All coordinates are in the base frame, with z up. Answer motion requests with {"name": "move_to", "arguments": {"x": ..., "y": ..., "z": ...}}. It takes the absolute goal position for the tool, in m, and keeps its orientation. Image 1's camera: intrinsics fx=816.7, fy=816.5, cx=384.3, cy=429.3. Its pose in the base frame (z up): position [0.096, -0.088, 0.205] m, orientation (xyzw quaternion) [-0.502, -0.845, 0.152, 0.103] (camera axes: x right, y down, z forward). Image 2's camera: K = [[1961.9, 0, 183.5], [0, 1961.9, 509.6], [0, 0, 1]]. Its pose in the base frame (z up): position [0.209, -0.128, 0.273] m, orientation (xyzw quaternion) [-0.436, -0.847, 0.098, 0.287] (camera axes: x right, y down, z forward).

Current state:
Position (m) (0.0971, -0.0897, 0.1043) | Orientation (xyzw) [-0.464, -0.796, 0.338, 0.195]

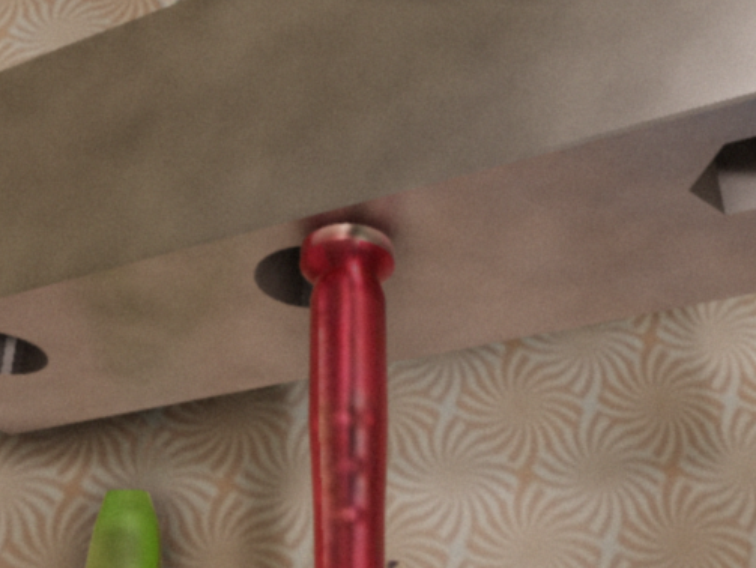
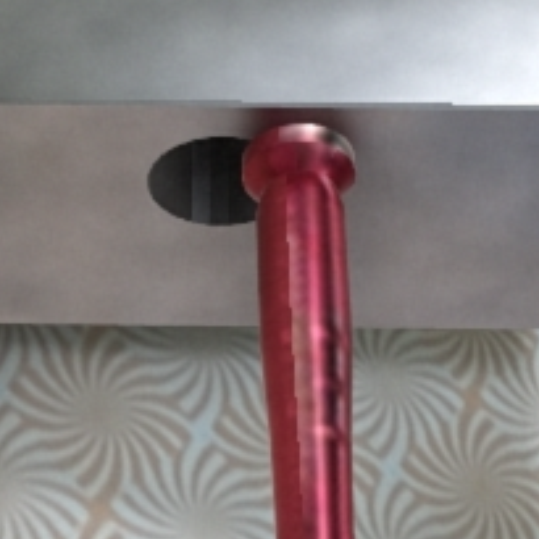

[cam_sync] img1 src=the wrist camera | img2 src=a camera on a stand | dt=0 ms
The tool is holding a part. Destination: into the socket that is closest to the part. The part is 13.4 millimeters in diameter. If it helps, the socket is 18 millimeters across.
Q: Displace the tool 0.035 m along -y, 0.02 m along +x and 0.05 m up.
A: {"name": "move_to", "arguments": {"x": 0.1171, "y": -0.1247, "z": 0.1543}}
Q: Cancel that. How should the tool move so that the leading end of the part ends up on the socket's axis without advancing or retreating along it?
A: {"name": "move_to", "arguments": {"x": 0.0998, "y": -0.0945, "z": 0.0943}}
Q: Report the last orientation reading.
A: [-0.464, -0.796, 0.338, 0.195]
